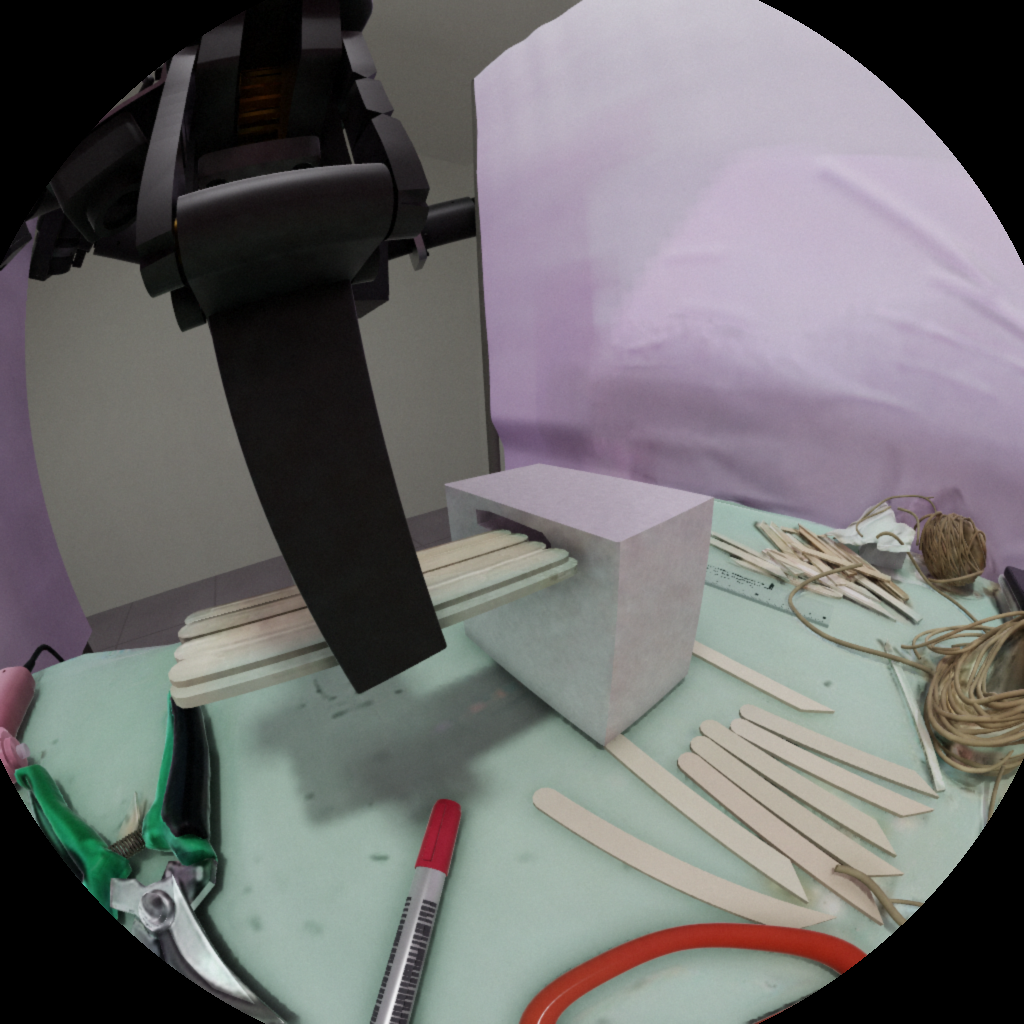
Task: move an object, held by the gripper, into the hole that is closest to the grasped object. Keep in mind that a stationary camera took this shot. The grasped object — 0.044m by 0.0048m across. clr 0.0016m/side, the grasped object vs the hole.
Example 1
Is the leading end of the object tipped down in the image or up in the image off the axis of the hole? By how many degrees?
Down, 1 degree

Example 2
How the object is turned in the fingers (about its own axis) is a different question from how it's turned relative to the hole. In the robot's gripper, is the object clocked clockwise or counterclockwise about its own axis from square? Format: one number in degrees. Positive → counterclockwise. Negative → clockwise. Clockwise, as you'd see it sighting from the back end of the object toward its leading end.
3

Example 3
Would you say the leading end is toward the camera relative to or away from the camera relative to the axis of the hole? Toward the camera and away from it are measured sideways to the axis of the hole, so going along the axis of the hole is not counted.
Toward

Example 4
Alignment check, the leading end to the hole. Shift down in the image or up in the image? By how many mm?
Up, 9.0 mm

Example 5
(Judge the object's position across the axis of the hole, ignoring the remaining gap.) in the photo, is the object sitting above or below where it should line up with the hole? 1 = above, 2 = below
2

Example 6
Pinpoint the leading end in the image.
[538, 545]

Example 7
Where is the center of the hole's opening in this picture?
[509, 528]

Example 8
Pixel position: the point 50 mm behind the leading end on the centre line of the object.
[397, 591]

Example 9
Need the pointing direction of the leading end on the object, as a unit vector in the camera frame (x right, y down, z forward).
[0.81, -0.21, 0.55]

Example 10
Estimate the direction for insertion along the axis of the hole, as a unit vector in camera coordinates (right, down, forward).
[0.81, -0.23, 0.54]

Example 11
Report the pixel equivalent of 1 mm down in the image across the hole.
2.7

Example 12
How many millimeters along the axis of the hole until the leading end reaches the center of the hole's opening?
1.5 mm

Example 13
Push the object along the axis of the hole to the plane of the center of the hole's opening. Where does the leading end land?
[541, 544]

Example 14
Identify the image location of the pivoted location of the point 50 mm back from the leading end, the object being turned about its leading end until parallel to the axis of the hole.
[398, 594]
